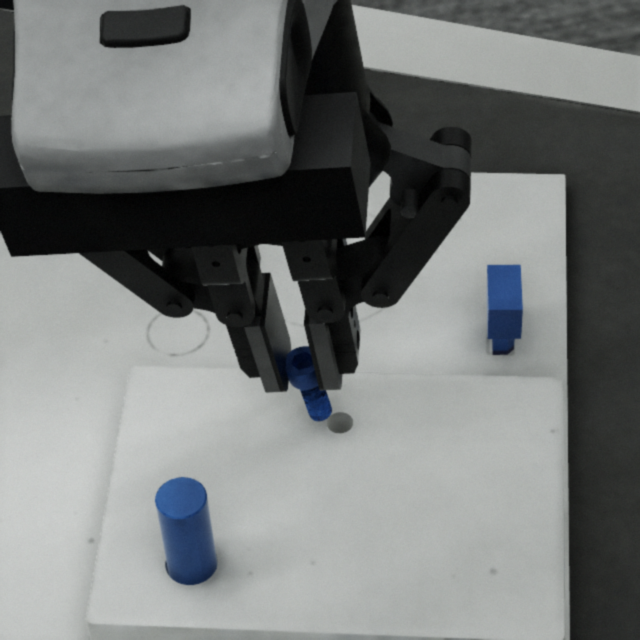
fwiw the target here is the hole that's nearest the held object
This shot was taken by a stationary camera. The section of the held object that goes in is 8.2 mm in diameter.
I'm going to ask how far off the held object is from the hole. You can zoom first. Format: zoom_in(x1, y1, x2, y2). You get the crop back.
zoom_in(270, 350, 370, 450)
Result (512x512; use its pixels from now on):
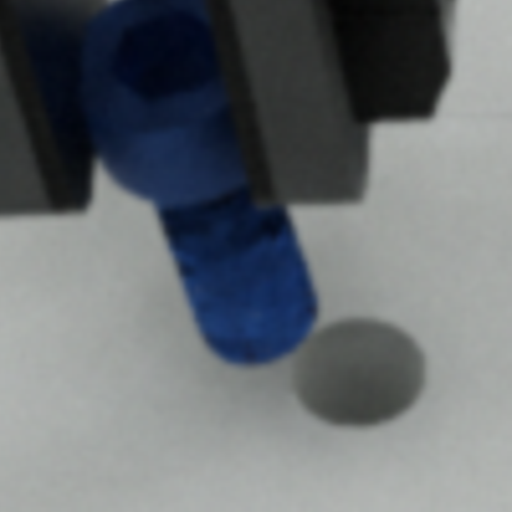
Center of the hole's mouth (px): (358, 371)
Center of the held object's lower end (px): (259, 316)
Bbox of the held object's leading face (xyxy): [199, 267, 319, 365]
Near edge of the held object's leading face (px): (262, 365)
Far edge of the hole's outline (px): (354, 318)
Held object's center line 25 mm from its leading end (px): (177, 82)
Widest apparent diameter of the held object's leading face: 123 px
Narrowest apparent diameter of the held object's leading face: 94 px
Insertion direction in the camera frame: [0.05, 0.65, 0.76]
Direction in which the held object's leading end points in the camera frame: [0.21, 0.64, 0.74]
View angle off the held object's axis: 40 deg
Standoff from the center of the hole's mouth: 4.7 mm
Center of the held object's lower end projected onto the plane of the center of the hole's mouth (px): (262, 359)
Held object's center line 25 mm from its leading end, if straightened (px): (241, 76)
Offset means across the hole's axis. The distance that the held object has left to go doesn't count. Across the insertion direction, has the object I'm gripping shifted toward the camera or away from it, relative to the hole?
It has shifted away from the camera.
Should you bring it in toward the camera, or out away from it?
In toward the camera
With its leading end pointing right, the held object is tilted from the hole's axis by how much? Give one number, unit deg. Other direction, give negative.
10
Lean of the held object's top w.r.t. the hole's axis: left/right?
Left
